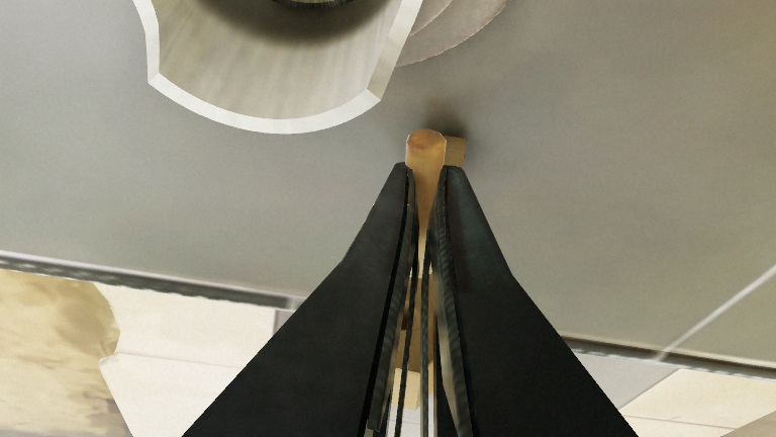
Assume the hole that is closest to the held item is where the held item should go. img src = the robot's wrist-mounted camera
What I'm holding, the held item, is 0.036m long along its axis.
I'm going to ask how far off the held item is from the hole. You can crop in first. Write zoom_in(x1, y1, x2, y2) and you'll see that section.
zoom_in(280, 170, 530, 420)
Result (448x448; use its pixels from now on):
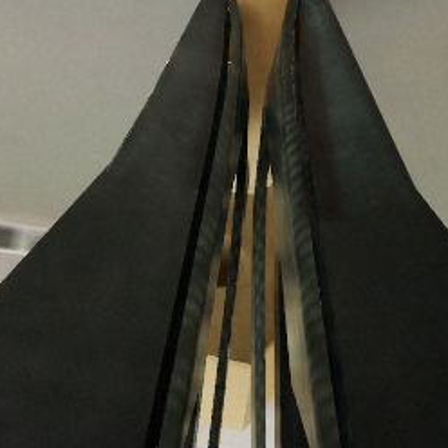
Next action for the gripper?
Tilt the held item's back end 5.0° to the near side, pivoting on its leading end. Move the held item 3.6 mm left and 2.7 mm to the near side. Then push it straight in.
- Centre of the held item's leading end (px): (245, 176)
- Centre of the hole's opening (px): (212, 258)
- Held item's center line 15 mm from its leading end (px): (251, 92)
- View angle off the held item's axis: 40.8°
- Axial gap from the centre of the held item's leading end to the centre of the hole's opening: 16.4 mm
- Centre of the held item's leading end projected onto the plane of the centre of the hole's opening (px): (238, 244)
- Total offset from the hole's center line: 4.5 mm
